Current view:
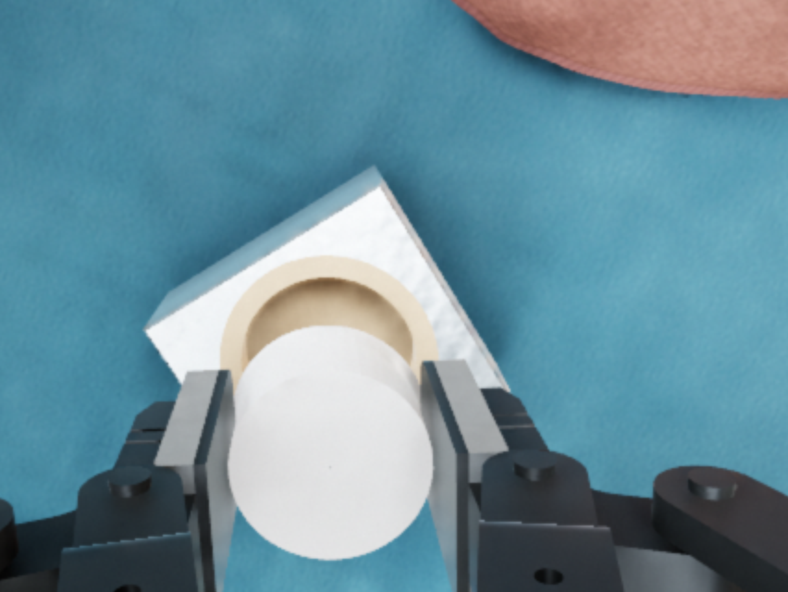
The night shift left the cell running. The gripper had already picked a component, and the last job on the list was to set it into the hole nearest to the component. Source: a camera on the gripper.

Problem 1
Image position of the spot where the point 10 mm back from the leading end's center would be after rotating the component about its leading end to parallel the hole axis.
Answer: [328, 444]

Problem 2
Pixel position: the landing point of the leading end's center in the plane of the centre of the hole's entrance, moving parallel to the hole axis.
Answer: [330, 373]

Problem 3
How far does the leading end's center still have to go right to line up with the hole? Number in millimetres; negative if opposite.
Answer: -0.3

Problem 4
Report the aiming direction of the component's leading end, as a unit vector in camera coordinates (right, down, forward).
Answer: [0.01, -0.24, 0.97]

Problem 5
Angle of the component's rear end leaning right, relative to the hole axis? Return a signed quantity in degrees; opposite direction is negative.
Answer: 1

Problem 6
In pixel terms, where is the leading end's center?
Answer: [329, 420]

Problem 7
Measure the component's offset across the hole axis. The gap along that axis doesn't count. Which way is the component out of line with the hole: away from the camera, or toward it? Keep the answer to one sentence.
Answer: It is out of line away from the camera.

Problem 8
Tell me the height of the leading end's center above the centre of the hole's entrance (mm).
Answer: 24.2

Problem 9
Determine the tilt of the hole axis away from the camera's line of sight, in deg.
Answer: 18

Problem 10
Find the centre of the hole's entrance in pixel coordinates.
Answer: [328, 364]

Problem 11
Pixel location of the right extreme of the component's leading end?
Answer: [429, 422]

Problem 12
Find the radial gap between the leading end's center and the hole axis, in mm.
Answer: 1.9
